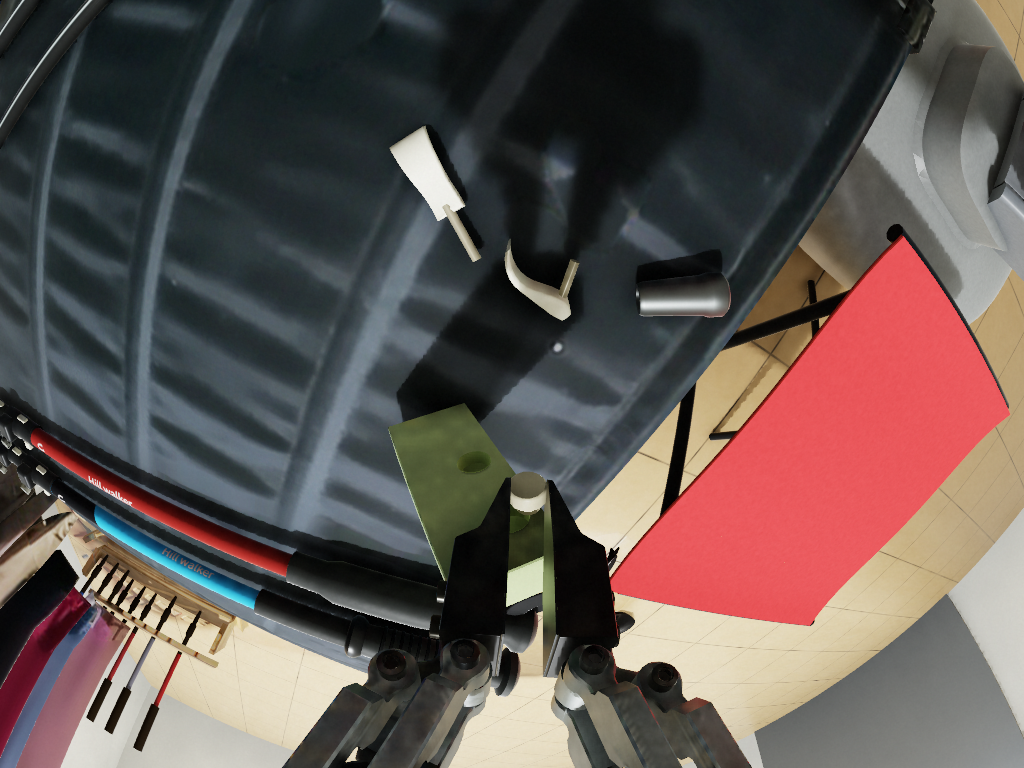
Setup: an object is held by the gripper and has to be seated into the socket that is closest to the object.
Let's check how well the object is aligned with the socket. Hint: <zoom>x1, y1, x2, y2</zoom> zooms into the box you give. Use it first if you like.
<zoom>450, 430, 610, 590</zoom>
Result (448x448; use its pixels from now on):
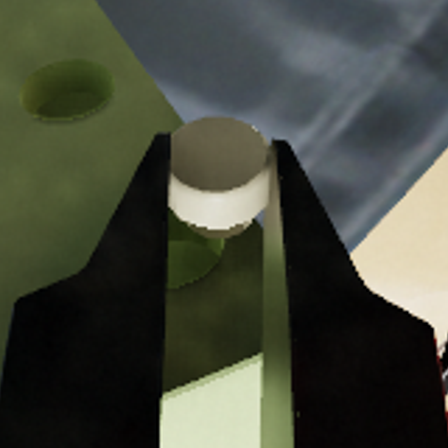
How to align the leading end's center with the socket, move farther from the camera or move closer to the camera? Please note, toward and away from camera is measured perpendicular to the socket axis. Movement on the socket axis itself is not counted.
farther
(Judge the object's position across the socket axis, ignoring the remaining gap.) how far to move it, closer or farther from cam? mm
farther, 1 mm
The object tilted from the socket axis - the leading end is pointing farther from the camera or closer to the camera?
farther
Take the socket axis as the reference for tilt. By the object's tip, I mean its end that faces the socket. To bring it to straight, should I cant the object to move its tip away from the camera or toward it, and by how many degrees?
Tip toward the camera, 9°
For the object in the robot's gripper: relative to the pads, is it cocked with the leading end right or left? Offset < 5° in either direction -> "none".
right
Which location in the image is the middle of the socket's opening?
[165, 246]
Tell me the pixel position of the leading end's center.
[218, 210]
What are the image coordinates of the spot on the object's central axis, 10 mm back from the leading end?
[216, 153]
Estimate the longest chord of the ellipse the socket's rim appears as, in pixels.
116 px
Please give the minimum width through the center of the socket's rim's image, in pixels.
82 px
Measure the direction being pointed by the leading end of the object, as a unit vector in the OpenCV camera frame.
[0.06, 0.80, 0.60]
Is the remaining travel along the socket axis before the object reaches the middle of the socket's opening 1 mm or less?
no
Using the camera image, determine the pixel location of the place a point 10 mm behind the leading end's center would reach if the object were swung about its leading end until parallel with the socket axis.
[210, 144]
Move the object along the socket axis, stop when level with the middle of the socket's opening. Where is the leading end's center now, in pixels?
[223, 244]
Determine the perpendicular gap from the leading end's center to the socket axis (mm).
7 mm
